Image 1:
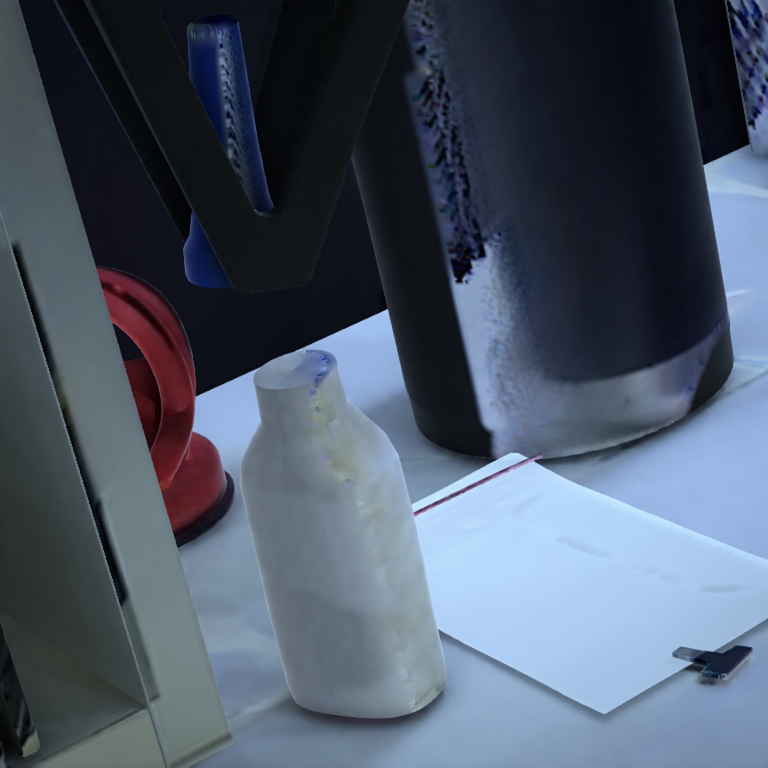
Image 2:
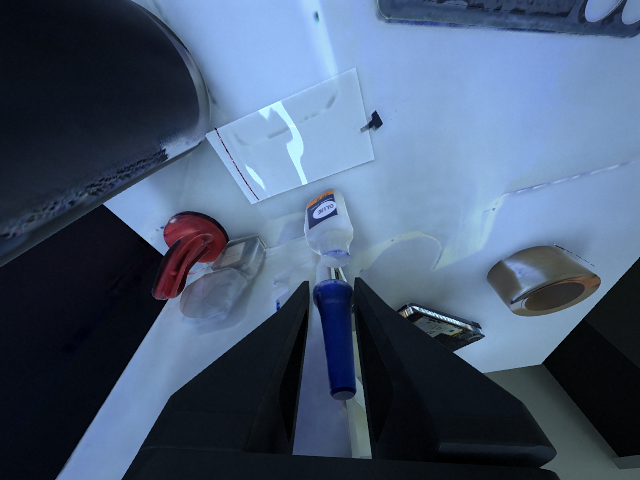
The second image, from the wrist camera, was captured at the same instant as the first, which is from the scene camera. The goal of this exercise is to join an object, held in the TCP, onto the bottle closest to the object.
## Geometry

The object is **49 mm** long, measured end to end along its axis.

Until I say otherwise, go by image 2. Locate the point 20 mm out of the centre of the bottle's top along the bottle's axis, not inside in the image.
(340, 284)
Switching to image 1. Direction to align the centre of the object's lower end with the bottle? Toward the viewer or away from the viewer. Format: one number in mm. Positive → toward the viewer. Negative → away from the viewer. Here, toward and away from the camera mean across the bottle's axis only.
3.3
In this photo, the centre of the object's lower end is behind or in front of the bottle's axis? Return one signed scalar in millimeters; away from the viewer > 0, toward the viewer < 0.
3.3
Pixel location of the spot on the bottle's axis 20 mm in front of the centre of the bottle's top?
(270, 274)
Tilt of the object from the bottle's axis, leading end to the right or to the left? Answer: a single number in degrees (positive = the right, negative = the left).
-5.7
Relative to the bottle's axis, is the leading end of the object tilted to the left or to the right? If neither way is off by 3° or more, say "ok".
left
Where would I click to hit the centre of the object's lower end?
(241, 269)
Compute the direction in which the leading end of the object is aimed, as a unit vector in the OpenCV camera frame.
[0.13, 0.93, 0.35]
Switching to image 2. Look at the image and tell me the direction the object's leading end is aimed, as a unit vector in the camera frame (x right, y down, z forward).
[-0.03, -0.55, 0.84]
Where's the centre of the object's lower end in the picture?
(332, 292)
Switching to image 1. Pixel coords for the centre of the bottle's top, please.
(294, 368)
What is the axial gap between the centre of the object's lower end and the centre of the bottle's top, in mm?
21.5
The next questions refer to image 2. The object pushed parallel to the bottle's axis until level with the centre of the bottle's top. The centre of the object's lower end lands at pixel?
(329, 264)
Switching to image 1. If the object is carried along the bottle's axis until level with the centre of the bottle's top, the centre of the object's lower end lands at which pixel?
(268, 369)
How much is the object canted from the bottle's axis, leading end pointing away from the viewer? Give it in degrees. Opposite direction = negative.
-1.2
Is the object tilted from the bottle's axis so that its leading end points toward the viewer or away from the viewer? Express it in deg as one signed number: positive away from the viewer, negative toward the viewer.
-1.2
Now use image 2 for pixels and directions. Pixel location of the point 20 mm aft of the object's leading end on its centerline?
(336, 324)
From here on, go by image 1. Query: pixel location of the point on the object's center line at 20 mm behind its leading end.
(226, 170)
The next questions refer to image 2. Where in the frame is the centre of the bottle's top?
(336, 259)
